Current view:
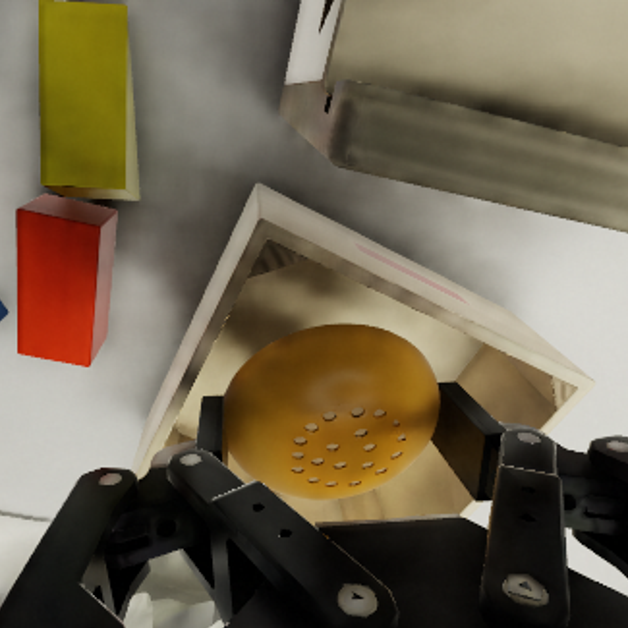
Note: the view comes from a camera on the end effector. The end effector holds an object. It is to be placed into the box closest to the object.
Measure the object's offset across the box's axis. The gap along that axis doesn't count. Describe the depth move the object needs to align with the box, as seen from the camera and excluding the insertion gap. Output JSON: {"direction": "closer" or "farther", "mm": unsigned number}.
{"direction": "farther", "mm": 24.7}
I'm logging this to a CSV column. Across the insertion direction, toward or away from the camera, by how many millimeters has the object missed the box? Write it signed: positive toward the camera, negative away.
24.7
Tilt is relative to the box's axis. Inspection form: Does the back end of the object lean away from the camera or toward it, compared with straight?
The back end leans 10° away from the camera.
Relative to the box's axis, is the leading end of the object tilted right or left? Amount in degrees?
left, 1°
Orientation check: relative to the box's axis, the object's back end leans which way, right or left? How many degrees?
right, 1°
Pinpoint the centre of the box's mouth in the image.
(340, 453)
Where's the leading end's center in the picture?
(327, 412)
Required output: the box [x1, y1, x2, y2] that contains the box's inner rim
[134, 238, 577, 593]
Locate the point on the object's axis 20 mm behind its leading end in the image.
(339, 457)
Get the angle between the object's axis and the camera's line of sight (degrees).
45°
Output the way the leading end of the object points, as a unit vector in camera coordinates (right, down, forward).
[-0.06, -0.63, 0.77]
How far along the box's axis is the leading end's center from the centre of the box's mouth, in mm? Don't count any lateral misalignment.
7.5 mm
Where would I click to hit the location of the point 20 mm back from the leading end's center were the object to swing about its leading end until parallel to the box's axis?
(336, 449)
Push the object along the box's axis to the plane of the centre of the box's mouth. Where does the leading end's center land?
(325, 400)
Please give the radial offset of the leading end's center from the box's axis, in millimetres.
24.8 mm
